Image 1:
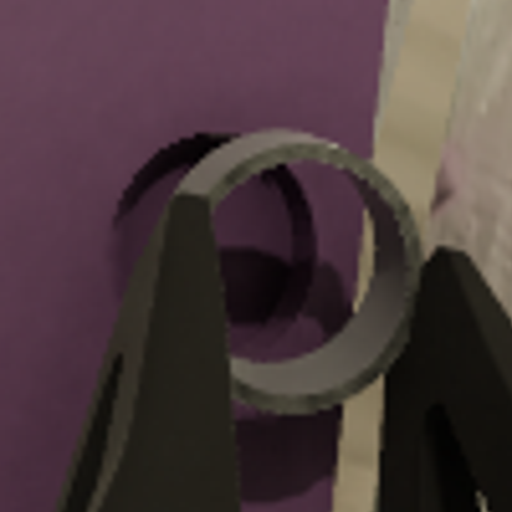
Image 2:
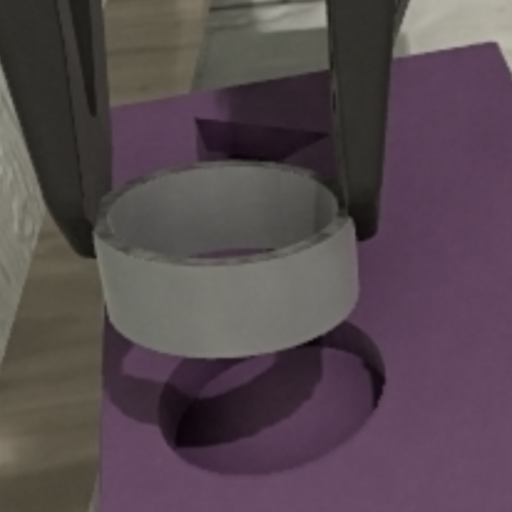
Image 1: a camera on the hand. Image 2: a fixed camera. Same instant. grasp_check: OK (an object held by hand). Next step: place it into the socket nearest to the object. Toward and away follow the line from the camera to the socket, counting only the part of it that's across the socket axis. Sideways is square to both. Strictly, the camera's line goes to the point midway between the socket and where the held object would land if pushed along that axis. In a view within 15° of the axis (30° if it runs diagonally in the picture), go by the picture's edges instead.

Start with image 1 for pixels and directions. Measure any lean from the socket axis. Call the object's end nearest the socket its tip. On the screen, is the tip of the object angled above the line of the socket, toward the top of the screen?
Yes

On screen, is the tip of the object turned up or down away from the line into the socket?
up

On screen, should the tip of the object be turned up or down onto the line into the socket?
down

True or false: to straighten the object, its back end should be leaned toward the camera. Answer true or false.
false
